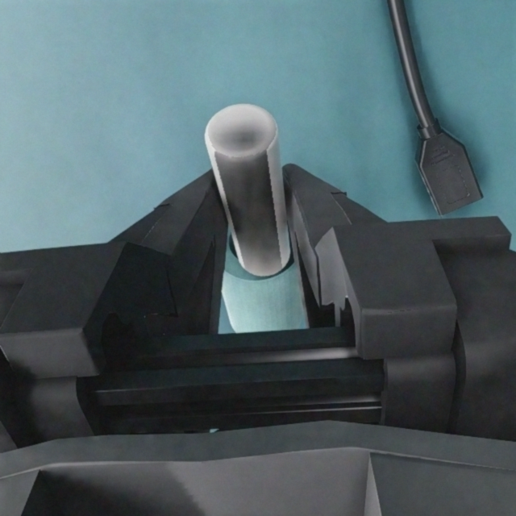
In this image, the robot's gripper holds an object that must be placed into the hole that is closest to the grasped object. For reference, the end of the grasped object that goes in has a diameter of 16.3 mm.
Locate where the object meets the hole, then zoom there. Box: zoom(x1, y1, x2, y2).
zoom(110, 130, 320, 340)
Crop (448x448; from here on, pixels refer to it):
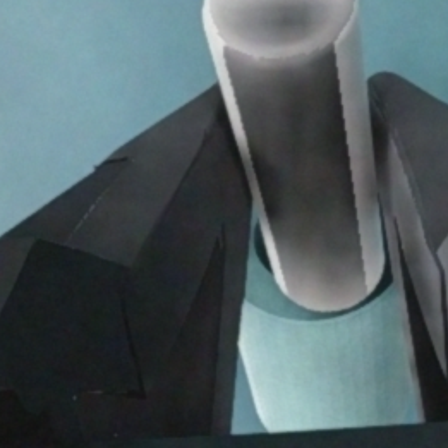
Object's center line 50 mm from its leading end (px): (292, 50)
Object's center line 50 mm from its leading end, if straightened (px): (302, 31)

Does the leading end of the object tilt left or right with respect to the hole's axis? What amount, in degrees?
Right, 2 degrees

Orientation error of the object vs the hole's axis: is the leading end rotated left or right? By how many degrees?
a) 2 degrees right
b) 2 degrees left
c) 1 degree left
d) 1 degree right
a
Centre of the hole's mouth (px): (312, 235)
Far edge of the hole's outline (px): (306, 186)

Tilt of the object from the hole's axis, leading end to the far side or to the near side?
Far side

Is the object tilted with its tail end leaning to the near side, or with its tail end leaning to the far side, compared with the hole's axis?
Near side
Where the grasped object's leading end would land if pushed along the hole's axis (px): (329, 270)
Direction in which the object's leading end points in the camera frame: [0.09, 0.46, 0.88]
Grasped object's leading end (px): (329, 266)
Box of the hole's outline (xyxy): [253, 187, 372, 285]

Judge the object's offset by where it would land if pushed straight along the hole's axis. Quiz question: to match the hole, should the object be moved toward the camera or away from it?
Away from it

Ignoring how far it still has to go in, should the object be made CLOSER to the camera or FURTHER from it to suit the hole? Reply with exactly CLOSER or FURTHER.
FURTHER
